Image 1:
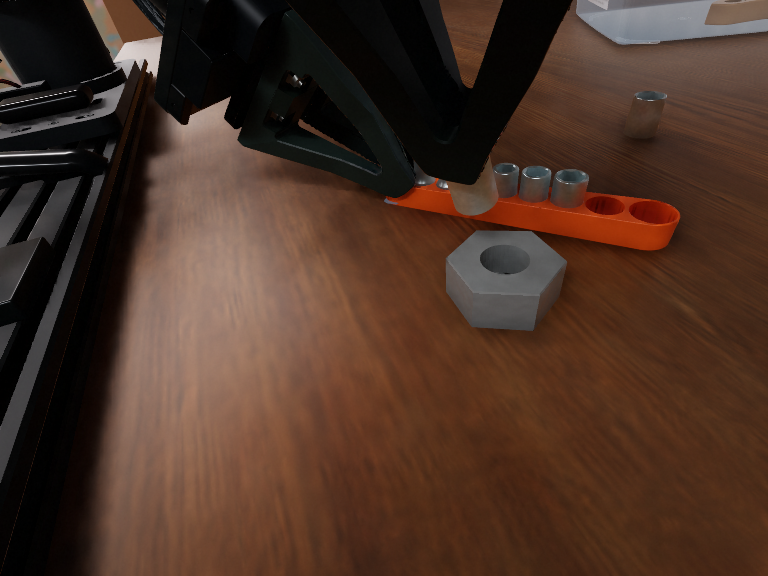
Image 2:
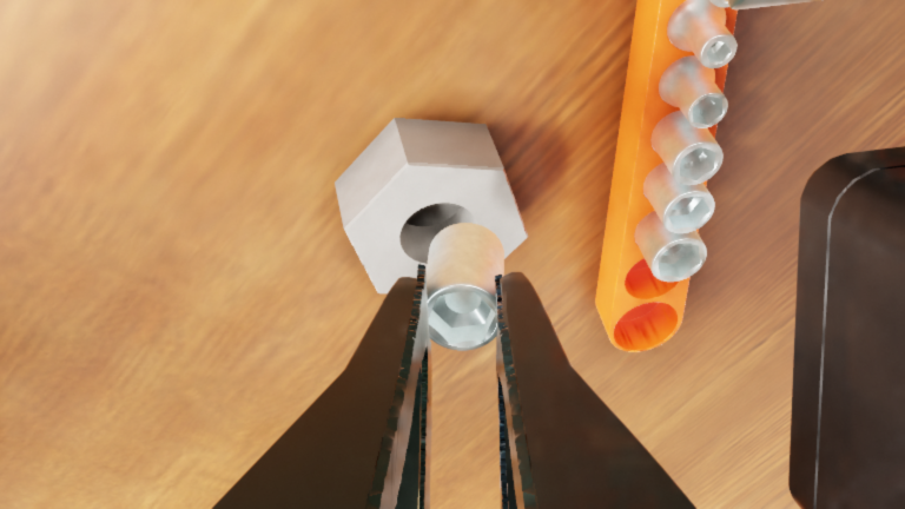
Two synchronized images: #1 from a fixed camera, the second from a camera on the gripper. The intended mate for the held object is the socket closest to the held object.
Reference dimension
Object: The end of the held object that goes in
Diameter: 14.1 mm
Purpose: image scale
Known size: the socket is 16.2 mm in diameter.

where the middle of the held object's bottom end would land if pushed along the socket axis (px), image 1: (474, 249)
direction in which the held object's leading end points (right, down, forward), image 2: [0.04, -0.53, 0.84]
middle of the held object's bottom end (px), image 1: (476, 201)
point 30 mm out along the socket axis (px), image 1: (513, 175)
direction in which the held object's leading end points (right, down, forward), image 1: [0.36, 0.60, 0.71]

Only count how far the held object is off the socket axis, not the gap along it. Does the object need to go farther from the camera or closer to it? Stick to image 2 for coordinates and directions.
Farther from the camera, by 10 mm.

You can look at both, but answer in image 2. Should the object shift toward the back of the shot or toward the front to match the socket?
Toward the back
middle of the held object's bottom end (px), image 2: (466, 253)
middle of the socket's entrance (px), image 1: (504, 258)
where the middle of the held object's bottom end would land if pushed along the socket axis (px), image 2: (445, 190)

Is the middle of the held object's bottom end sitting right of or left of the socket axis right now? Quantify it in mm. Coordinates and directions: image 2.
right, 4 mm

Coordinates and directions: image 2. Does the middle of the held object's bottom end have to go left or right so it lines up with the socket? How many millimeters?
left, 4 mm

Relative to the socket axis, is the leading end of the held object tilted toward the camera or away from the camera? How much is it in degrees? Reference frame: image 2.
away, 12 degrees
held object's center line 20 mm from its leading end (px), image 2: (463, 317)
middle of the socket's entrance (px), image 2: (439, 234)

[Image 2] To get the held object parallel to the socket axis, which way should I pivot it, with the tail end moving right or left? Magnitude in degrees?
right, 11 degrees
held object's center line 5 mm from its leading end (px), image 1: (473, 189)

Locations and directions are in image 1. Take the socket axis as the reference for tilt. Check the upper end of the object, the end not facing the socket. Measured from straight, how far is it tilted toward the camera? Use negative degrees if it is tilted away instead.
11°

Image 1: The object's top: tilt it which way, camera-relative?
Away from the camera.
